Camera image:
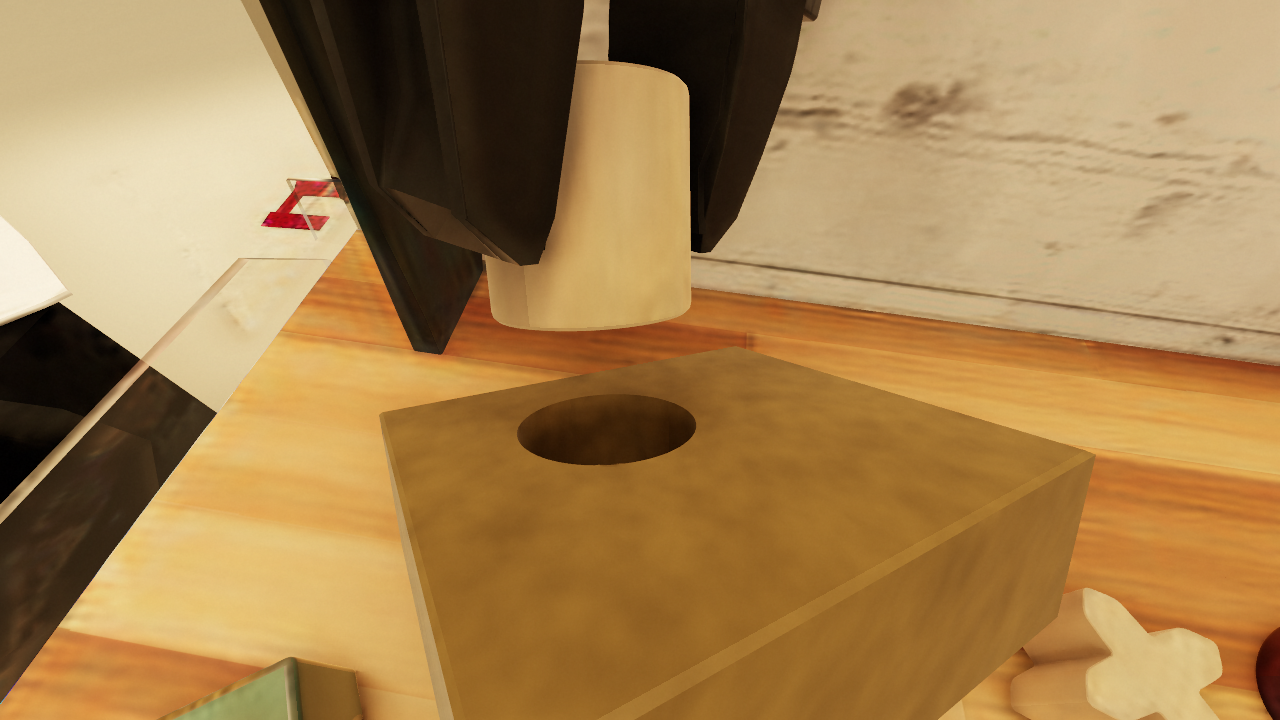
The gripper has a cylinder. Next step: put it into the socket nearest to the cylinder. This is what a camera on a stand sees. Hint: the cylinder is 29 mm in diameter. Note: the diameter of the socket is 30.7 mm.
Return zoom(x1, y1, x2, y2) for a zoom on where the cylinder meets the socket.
zoom(270, 30, 880, 640)
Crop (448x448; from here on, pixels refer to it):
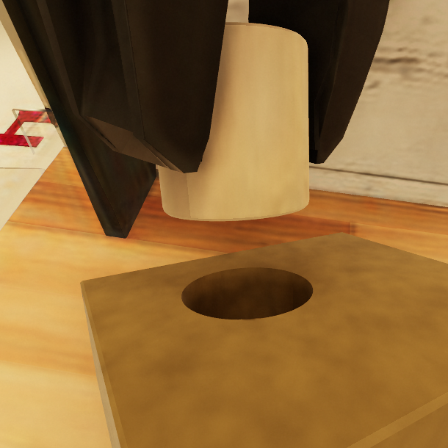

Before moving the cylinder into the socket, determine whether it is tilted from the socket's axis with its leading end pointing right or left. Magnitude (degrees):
Right, 1°

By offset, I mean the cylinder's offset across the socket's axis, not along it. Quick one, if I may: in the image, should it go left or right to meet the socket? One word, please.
right

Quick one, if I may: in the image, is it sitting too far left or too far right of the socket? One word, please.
left

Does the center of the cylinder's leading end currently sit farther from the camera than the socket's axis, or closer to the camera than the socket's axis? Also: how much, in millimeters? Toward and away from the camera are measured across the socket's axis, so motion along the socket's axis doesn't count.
Closer, 7.0 mm

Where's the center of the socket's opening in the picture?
(247, 289)

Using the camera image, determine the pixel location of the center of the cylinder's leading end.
(237, 207)

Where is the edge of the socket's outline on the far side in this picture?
(246, 267)

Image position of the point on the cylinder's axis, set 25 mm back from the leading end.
(229, 74)

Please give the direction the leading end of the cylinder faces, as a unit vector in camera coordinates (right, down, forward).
[0.04, 0.96, 0.26]

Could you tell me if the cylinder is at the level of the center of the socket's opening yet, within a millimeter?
No

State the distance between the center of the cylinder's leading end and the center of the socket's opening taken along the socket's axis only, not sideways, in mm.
20.9 mm

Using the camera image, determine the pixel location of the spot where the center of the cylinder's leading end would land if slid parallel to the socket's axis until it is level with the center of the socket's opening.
(242, 302)

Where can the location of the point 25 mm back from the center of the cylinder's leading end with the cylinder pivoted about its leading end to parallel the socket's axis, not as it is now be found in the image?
(230, 73)
